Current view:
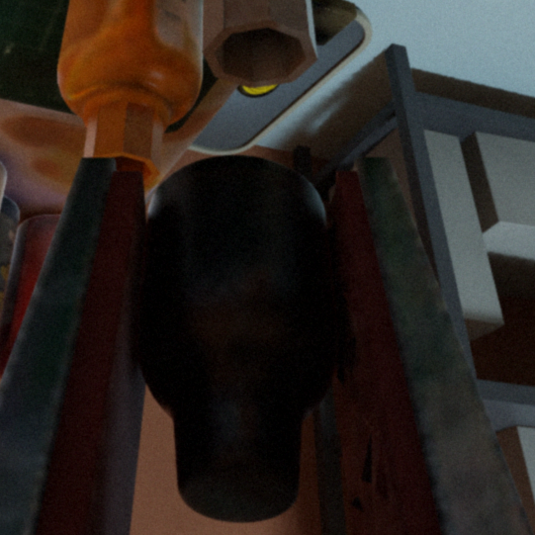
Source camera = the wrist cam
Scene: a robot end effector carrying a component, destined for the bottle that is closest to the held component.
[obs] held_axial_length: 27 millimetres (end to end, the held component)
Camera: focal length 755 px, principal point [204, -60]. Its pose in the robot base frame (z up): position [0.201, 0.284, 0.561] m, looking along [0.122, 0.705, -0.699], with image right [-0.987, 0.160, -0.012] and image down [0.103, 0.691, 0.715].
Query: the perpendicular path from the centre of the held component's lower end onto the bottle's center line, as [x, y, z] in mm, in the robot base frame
[-3.5, 0.1, 0.0]
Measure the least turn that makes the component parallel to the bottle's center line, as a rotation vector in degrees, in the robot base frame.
[-15, 1, 0]
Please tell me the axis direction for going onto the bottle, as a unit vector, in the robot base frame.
[0.00, 0.00, -1.00]
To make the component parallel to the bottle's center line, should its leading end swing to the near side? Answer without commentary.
yes
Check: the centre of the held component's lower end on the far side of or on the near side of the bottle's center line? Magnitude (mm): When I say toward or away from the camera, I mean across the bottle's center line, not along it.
0.2 mm to the far side
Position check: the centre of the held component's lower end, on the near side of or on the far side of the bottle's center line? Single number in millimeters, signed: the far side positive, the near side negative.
0.2
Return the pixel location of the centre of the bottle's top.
[260, 56]
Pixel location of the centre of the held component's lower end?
[236, 215]
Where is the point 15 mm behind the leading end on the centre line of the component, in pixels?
[236, 348]
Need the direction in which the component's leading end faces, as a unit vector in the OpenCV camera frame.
[0.03, -0.50, 0.86]
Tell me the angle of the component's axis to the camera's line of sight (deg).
50
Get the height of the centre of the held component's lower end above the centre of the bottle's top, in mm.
21.1
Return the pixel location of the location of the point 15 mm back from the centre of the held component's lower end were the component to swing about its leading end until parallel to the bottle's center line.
[239, 367]
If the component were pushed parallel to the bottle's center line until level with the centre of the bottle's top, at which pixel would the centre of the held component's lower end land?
[233, 57]
